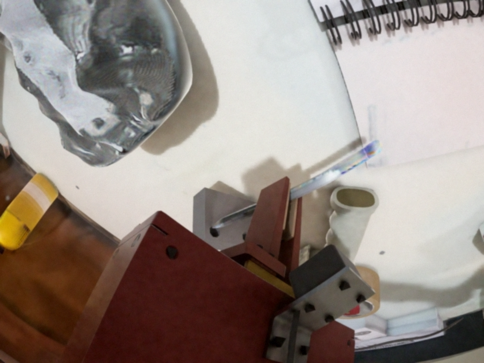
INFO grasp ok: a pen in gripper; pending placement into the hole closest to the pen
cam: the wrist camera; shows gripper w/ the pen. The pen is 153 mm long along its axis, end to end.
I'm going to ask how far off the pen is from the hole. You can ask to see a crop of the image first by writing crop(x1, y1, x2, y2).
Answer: crop(150, 180, 250, 280)
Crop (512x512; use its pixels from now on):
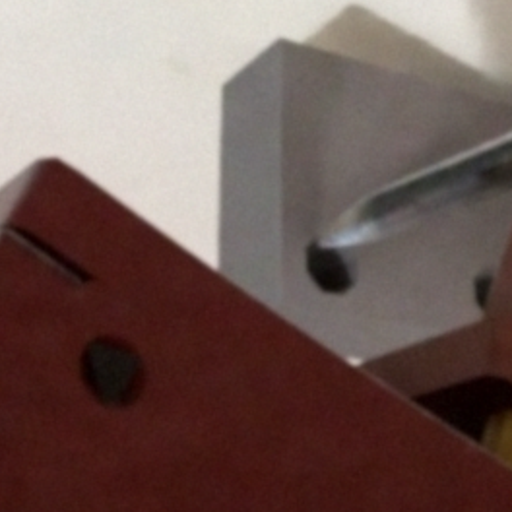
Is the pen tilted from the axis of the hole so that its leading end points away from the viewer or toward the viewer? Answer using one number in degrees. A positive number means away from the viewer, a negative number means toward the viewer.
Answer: -3
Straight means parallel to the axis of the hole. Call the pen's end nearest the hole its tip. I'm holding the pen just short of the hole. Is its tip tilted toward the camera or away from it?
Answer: Toward the camera.
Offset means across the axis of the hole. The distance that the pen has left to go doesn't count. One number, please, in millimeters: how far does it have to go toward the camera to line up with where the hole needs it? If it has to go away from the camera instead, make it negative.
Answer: -2.8 mm
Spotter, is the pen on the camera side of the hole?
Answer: Yes
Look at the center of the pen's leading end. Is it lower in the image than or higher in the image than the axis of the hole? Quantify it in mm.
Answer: 4.4 mm higher
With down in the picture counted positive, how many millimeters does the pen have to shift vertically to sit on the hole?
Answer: 4.4 mm
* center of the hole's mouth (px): x=332, y=264
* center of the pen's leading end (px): x=319, y=242
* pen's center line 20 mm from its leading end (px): x=393, y=209
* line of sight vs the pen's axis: 41°
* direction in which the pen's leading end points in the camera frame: [-0.68, 0.40, 0.61]
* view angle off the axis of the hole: 38°
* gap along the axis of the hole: 3.6 mm
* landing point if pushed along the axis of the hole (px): x=308, y=249
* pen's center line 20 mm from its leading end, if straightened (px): x=384, y=205
